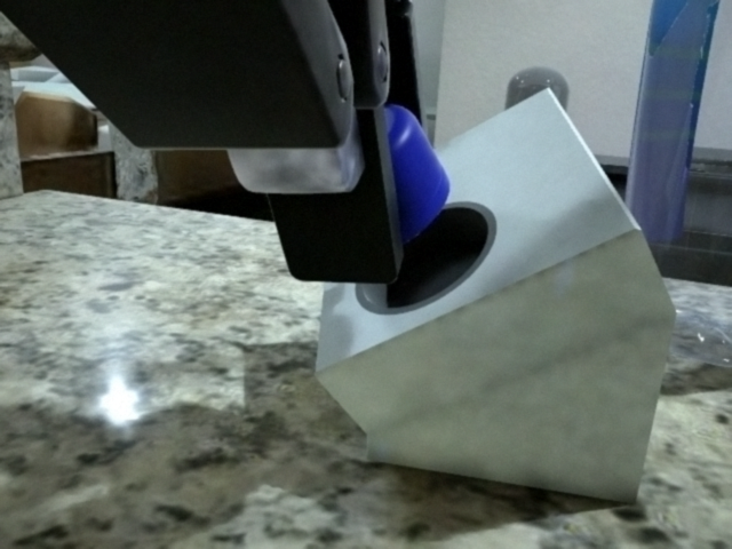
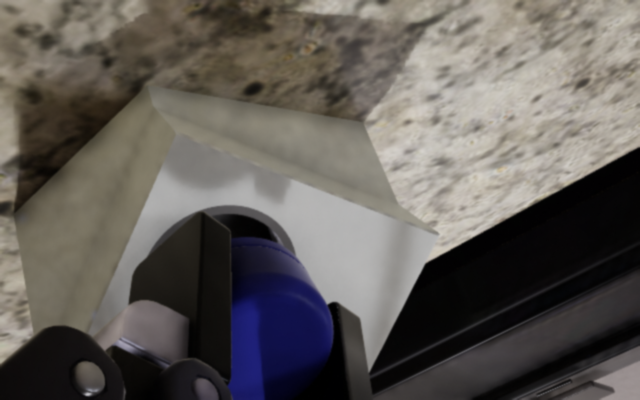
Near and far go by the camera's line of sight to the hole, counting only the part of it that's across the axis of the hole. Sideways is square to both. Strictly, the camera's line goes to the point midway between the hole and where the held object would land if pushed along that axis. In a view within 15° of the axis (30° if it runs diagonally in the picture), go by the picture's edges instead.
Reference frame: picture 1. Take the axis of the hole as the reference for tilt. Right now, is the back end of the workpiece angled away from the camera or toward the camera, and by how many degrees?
Toward the camera, 3 degrees
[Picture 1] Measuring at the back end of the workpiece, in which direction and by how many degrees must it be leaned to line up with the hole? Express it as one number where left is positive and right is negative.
+3°
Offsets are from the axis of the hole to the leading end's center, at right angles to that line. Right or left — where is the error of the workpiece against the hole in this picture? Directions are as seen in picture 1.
Left
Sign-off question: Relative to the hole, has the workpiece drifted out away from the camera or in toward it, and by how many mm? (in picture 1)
In toward the camera, 1 mm
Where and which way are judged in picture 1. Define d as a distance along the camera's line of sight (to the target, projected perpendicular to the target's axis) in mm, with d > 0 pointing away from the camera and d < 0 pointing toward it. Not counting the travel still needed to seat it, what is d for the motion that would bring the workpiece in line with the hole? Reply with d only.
1
